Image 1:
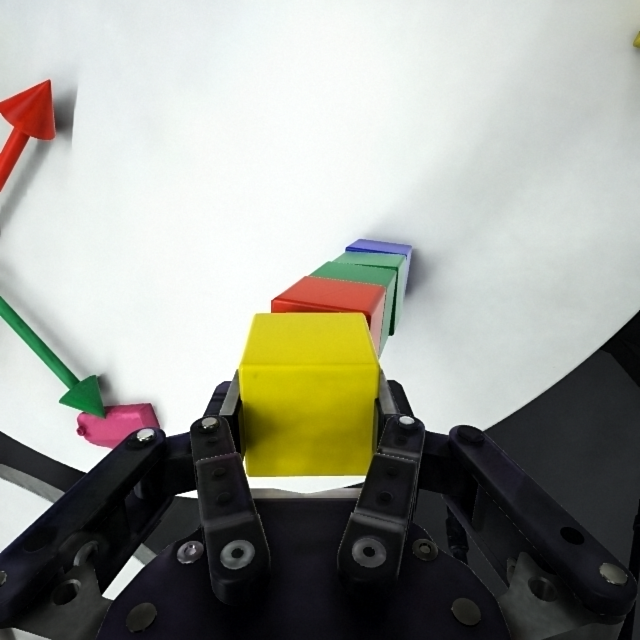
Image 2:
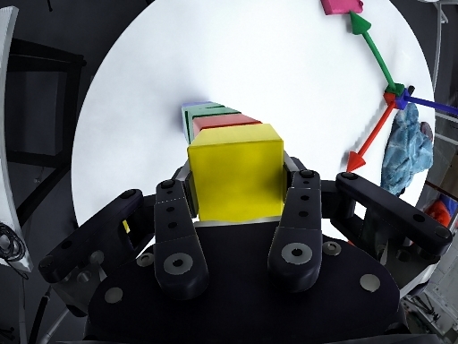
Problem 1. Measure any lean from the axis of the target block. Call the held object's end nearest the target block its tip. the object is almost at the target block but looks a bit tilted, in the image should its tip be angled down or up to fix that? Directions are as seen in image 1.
its tip should be angled down.
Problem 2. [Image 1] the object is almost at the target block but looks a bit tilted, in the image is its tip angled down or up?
its tip is angled up.
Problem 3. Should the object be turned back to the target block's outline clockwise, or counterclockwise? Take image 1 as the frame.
clockwise
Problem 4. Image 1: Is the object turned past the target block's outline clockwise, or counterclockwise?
counterclockwise
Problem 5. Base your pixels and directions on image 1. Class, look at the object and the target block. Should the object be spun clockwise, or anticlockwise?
clockwise
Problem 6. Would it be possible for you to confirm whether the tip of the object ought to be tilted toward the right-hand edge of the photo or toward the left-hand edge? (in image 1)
It ought to be tilted toward the right-hand edge.
